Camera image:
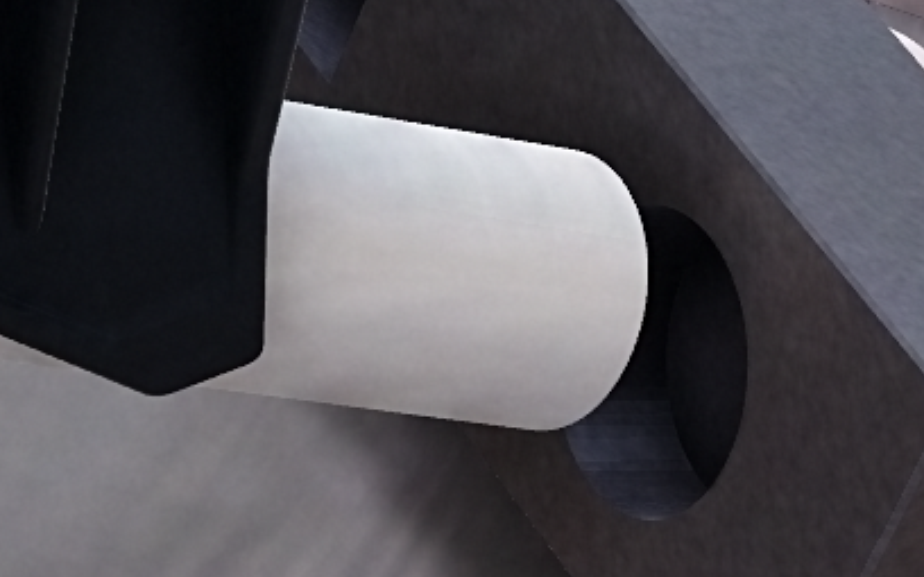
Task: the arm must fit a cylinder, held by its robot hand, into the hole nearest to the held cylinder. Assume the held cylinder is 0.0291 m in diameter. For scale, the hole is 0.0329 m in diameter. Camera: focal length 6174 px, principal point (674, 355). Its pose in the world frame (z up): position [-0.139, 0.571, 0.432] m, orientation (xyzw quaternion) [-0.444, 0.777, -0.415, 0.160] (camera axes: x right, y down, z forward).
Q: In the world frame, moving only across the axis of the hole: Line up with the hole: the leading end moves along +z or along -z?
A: -z

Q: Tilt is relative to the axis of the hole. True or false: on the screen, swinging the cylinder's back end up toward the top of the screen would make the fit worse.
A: True

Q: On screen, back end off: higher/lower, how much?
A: Higher, 6°

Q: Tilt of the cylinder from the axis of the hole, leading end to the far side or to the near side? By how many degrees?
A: 4° to the far side

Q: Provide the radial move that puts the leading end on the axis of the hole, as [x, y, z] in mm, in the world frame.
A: [-4.8, 1.8, -5.5]

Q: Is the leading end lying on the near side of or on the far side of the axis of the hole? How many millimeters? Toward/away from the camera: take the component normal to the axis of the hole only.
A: 1 mm to the far side

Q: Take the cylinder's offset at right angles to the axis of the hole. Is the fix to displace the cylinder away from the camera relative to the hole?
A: No

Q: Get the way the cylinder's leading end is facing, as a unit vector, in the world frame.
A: [-0.06, -0.92, -0.39]

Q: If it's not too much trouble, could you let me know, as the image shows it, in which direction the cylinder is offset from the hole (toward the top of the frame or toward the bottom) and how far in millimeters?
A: Toward the top of the frame, 7 mm

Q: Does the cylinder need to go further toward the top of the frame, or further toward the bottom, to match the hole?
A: Further toward the bottom

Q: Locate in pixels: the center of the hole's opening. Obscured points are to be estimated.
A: (649, 362)

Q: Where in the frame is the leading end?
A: (554, 290)

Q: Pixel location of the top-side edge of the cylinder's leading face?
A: (566, 150)

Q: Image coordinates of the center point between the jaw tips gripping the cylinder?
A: (135, 290)

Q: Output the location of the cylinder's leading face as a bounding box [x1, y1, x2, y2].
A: [463, 150, 648, 431]

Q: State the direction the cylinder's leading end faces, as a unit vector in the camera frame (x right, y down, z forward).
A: [0.74, 0.11, 0.66]

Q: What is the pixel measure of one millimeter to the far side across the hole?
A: 5.9

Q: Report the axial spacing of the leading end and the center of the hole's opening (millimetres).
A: 12

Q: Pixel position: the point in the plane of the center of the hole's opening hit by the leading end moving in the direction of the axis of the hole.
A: (644, 290)
